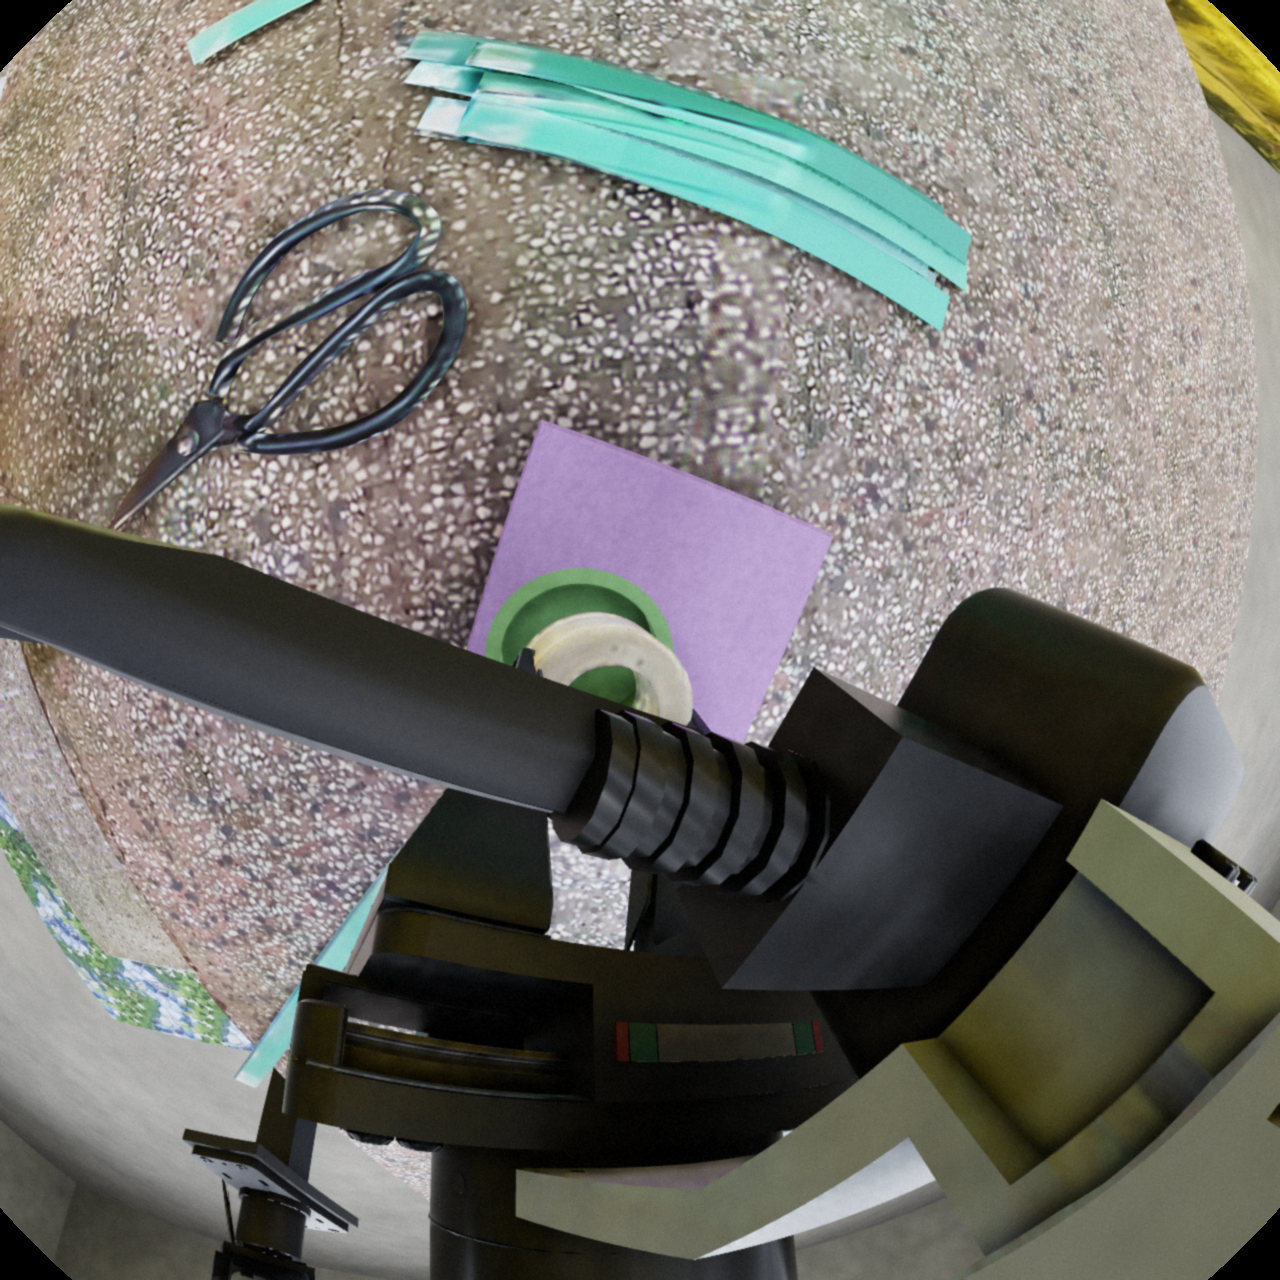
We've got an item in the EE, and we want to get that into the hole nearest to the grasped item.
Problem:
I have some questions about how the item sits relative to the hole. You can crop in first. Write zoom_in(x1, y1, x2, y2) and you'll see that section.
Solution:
zoom_in(450, 500, 720, 770)
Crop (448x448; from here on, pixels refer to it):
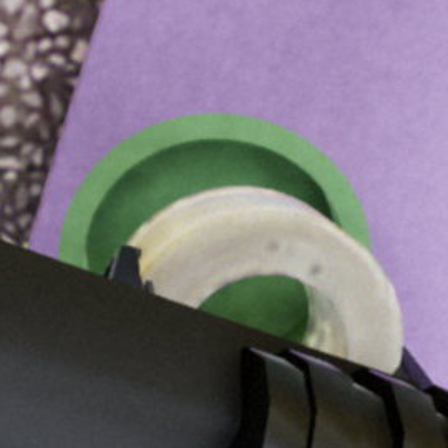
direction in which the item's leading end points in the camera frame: [-0.30, -0.25, 0.92]
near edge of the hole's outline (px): (185, 140)
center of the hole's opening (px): (216, 267)
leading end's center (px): (234, 316)
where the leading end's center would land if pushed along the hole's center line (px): (226, 283)
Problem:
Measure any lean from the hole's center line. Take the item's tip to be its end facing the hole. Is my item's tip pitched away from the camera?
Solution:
Yes.
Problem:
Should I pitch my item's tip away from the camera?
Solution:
No.
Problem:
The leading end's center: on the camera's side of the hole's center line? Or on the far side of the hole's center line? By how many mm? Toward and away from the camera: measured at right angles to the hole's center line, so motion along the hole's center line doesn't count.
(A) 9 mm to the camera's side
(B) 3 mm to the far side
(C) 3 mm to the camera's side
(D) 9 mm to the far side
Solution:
B
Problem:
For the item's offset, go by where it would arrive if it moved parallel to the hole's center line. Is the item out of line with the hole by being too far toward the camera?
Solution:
No
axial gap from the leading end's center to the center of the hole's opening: 14 mm
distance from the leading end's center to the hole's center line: 3 mm
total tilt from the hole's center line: 8 degrees
